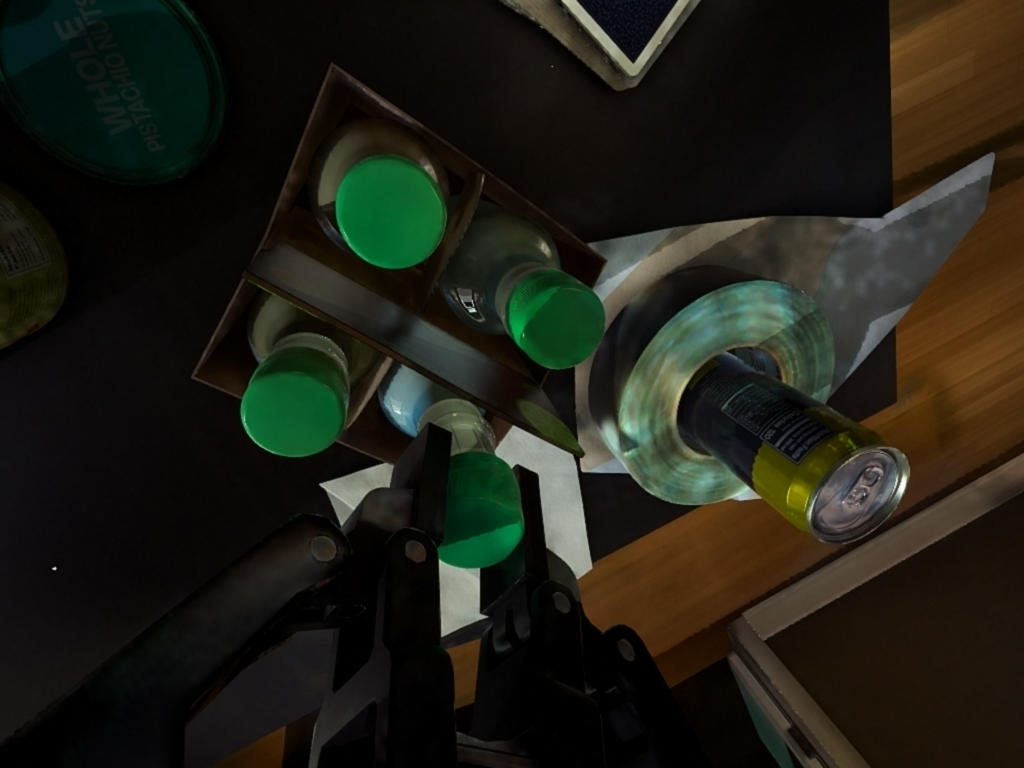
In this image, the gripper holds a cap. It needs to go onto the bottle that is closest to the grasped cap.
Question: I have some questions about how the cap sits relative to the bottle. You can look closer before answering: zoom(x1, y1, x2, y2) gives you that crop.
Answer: zoom(340, 360, 550, 570)
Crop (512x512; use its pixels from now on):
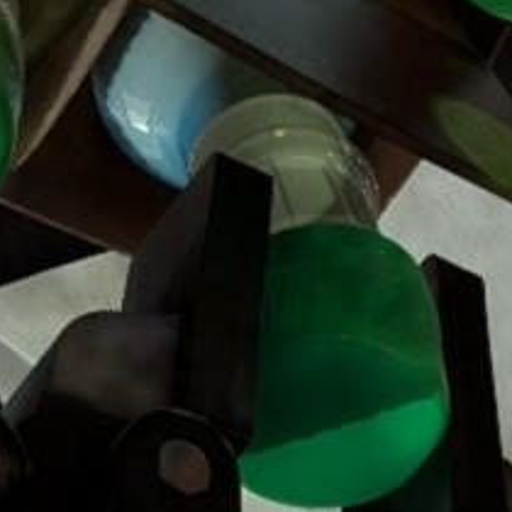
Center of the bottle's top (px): [311, 283]
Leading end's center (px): [321, 308]
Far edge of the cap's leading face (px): [348, 384]
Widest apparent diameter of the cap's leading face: 219 px
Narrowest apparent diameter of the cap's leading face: 166 px
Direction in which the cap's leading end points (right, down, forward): [-0.11, -0.50, 0.86]
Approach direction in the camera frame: [-0.26, -0.39, 0.88]
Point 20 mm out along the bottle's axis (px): [345, 382]
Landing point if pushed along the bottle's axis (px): [303, 256]
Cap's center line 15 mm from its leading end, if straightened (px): [349, 390]
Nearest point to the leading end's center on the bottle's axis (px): [329, 336]
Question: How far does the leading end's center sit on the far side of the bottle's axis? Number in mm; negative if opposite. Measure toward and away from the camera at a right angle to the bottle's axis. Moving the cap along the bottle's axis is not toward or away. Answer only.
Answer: -4
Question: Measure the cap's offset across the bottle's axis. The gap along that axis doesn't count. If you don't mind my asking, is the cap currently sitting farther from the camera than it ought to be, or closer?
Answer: closer
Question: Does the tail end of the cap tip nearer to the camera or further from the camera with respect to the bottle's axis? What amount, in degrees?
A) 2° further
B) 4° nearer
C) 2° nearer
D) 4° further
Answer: D
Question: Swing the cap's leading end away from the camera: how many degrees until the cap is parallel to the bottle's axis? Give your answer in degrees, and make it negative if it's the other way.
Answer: 4
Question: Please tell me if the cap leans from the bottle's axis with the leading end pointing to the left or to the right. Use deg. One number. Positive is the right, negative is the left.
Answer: 10
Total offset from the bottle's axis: 4 mm
